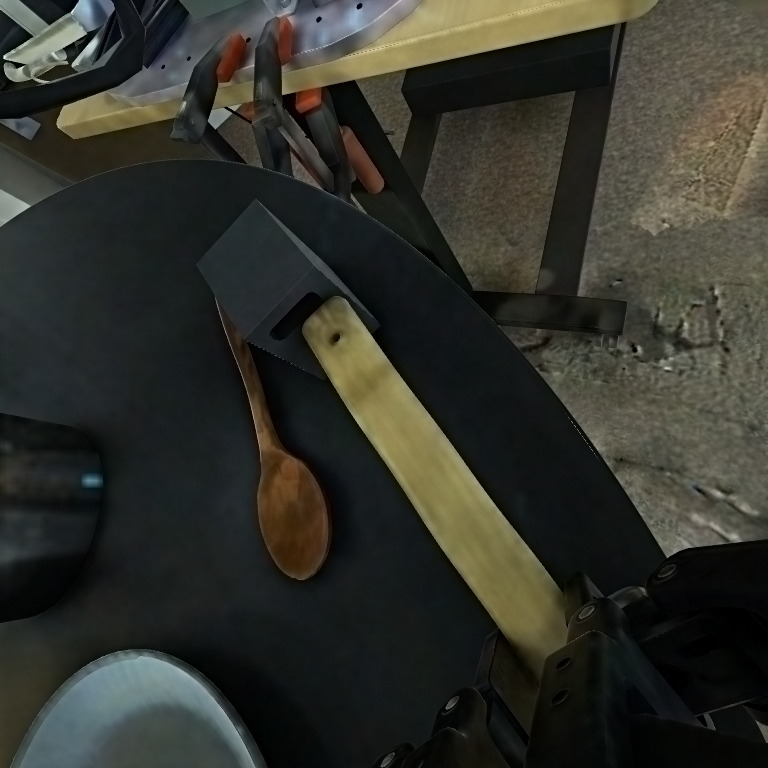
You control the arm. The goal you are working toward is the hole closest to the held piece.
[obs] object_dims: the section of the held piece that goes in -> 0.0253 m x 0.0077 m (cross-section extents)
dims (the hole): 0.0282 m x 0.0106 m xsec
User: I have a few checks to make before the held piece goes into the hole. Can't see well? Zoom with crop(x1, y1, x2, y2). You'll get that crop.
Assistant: crop(230, 220, 470, 460)
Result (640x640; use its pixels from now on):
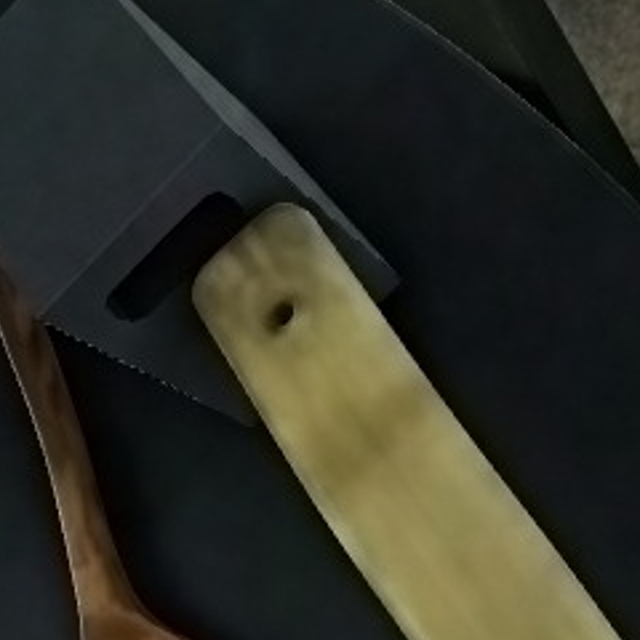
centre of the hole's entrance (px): [174, 258]
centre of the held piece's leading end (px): [240, 242]
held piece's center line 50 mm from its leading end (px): [390, 458]
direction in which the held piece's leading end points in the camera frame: [-0.51, -0.72, 0.48]
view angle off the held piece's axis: 49.1°
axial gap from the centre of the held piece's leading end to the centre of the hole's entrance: 2.5 mm
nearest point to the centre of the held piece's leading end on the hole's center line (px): [181, 267]
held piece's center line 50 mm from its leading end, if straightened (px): [405, 445]
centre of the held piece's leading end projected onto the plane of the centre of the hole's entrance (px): [233, 233]
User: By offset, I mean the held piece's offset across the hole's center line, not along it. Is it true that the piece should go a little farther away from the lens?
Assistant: No
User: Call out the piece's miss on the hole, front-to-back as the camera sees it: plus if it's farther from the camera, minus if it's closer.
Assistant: +3.8 mm
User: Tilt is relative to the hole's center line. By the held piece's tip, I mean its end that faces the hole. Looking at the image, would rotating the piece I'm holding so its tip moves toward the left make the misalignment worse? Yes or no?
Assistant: No
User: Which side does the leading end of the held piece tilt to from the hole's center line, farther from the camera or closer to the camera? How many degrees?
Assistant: closer, 0.5°
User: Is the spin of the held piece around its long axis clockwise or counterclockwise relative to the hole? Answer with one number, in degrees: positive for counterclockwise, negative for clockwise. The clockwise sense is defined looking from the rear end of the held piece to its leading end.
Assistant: -1.0
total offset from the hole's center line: 11.0 mm
